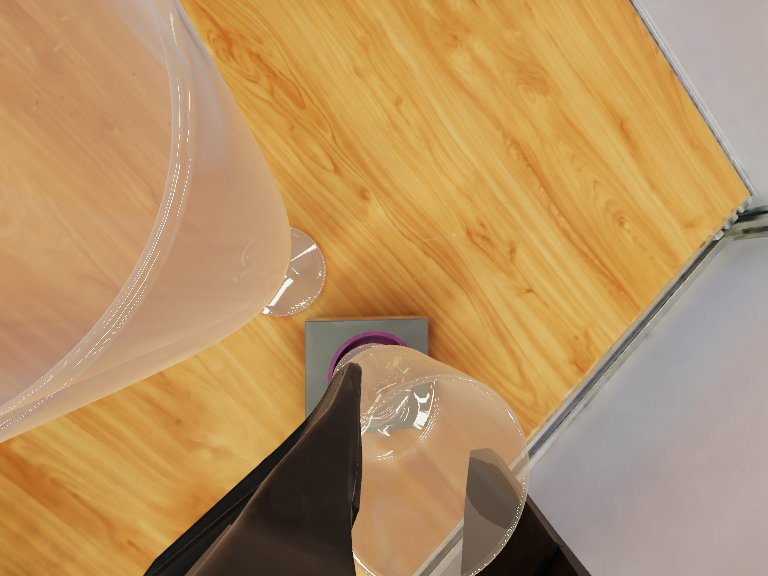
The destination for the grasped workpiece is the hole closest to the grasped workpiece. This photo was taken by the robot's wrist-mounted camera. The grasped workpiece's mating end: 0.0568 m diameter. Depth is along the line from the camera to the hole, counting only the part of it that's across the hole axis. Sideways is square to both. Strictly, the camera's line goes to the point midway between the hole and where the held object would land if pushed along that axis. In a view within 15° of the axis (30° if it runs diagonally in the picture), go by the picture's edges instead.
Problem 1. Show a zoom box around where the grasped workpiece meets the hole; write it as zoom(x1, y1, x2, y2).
zoom(260, 300, 530, 570)
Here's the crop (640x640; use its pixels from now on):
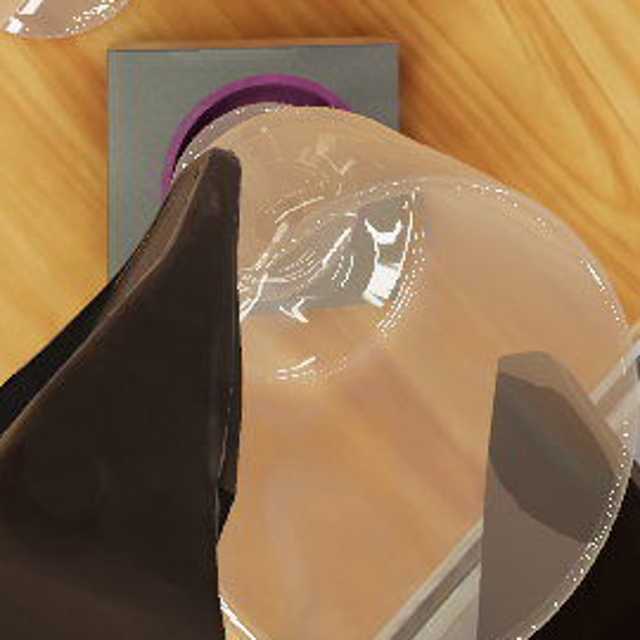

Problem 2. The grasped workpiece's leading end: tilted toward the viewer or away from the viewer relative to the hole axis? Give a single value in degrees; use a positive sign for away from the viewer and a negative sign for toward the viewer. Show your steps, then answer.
If it were straight, the grasped workpiece would be seen about 20° from end-on
It's seen about 19° from end-on
Its tail end leans 20 - 19 = 1° toward the viewer, so its leading end points away from the viewer
Final answer: +1

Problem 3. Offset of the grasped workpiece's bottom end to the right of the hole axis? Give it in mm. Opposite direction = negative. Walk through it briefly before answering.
Leading end at [264, 198], hole at [270, 181]
Gap along the axis ≈ 11.6 mm
Pushed straight in, it lands at [259, 186]
Its miss has a component of 12.0 px to the left
Scale that way ≈ 3.24 px/mm
Offset = 12.0 / 3.24 = 3.7 mm
Final answer: -3.7

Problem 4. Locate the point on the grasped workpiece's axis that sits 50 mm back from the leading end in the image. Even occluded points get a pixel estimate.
[307, 258]

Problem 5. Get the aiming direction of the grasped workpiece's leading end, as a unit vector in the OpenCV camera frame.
[-0.23, 0.05, 0.97]

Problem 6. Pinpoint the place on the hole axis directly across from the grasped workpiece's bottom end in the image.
[276, 193]

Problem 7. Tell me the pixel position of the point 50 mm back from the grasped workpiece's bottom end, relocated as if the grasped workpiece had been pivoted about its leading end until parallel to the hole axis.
[298, 271]
